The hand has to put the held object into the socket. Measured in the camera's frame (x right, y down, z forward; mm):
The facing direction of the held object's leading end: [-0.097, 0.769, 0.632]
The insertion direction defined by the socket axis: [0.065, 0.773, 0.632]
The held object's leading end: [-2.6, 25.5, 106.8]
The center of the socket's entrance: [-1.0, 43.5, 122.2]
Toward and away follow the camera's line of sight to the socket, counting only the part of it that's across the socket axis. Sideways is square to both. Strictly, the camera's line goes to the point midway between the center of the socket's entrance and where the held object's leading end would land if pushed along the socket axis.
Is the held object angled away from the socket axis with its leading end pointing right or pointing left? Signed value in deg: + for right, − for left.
-9
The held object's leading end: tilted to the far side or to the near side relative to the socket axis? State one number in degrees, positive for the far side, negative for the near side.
1
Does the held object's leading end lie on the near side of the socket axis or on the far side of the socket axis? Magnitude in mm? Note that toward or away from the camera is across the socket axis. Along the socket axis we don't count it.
near side, 1 mm
